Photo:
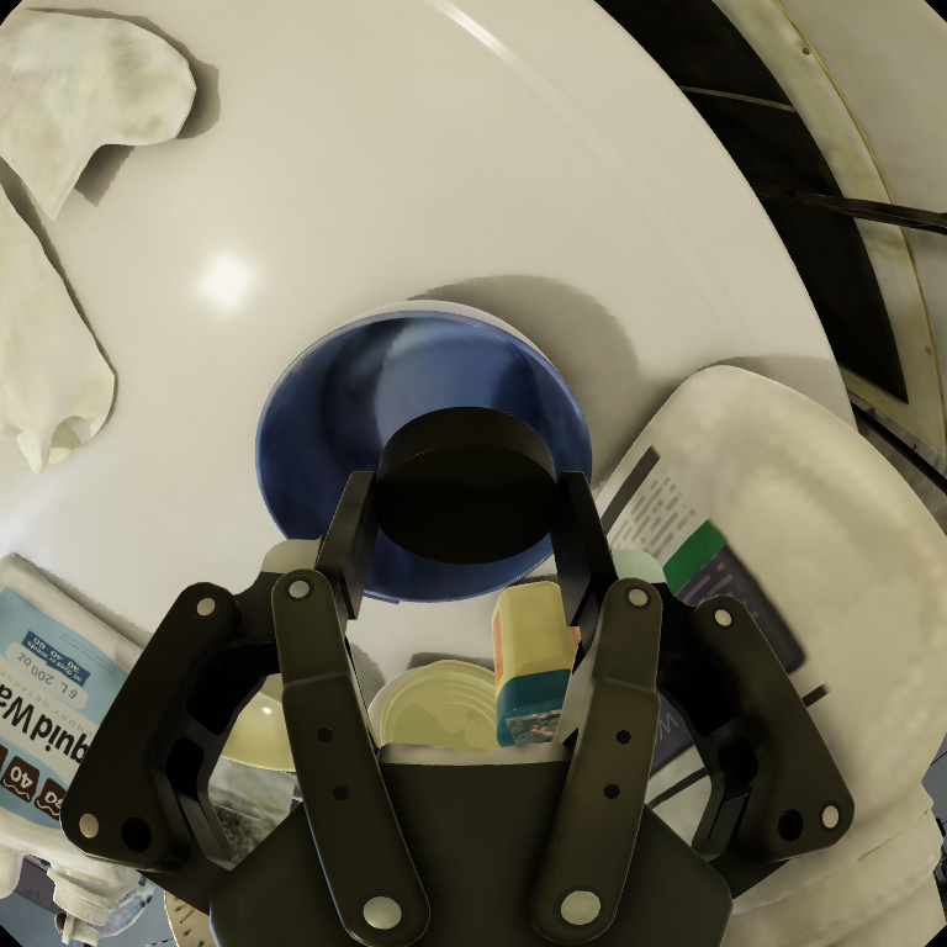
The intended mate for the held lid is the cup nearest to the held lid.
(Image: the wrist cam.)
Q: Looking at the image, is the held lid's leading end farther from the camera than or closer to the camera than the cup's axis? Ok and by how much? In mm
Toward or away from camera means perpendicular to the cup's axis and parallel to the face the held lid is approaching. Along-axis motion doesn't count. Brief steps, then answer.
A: Leading end at (466, 475), cup at (419, 485)
Gap along the axis ≈ 6.3 mm
Pushed straight in, it lands at (466, 463)
Its miss has a component of 24.2 px closer to the camera
Scale that way ≈ 2.87 px/mm
Offset = 24.2 / 2.87 = 8.4 mm
Final answer: Closer, 8.4 mm
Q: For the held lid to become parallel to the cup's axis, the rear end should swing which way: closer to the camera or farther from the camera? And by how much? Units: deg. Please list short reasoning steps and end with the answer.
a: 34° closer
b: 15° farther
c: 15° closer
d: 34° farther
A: If it were straight, the held lid would be seen about 31° from end-on
It's seen about 46° from end-on
Its rear end leans 46 - 31 = 15° farther from the camera, so its leading end points closer to the camera
Final answer: c
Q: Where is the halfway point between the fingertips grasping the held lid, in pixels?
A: (466, 482)
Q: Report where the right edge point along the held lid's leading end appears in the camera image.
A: (551, 479)
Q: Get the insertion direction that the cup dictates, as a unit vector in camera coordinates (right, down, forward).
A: [-0.03, -0.52, 0.85]
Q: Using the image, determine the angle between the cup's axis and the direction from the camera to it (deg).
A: 33°
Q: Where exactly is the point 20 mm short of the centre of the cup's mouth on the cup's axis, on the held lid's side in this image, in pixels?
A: (413, 526)
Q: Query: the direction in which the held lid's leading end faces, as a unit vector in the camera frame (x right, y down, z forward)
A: [-0.02, -0.72, 0.70]
